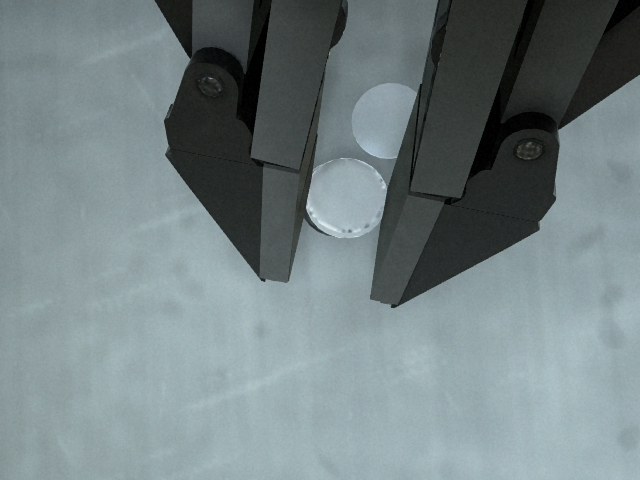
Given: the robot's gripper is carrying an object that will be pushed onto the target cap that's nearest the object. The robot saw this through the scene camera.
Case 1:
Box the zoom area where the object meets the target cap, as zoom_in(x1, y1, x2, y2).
zoom_in(290, 130, 440, 280)
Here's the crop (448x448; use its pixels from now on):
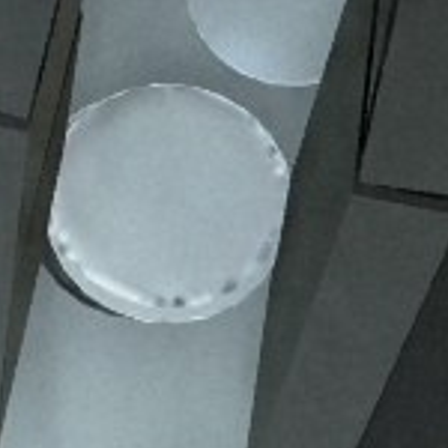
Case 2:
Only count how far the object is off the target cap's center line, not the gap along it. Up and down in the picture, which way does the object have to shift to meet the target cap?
Up
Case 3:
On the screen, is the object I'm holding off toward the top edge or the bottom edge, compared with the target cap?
bottom
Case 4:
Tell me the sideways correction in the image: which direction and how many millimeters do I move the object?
Left, 2 mm
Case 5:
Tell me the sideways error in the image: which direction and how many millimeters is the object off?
Right, 2 mm
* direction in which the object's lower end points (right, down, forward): [0.00, 0.29, 0.96]
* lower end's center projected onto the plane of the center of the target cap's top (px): [165, 226]
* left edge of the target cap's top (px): [24, 204]
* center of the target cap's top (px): [139, 203]
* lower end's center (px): [167, 206]
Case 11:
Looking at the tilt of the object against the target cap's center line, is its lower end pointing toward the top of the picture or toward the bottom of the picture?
down
